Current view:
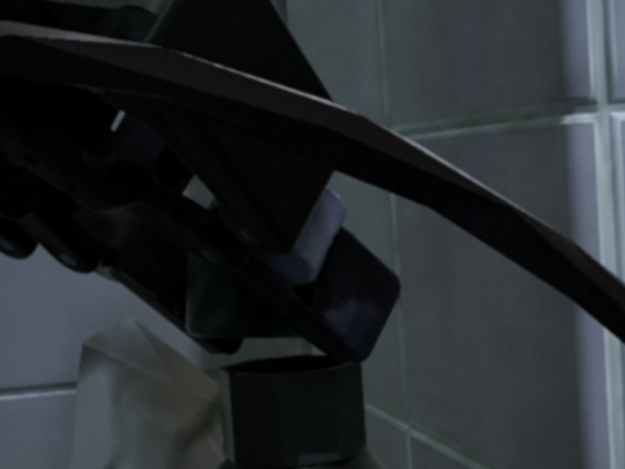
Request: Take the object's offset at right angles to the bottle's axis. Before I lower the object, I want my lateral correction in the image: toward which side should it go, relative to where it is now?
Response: The right.

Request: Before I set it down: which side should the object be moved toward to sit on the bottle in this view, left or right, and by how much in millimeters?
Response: Right, 3.5 millimeters

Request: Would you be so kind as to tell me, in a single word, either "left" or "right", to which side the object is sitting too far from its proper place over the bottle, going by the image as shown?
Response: left

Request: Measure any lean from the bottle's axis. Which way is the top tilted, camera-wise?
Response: Away from the camera.

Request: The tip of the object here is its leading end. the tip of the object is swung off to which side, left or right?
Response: left

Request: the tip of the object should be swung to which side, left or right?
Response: right
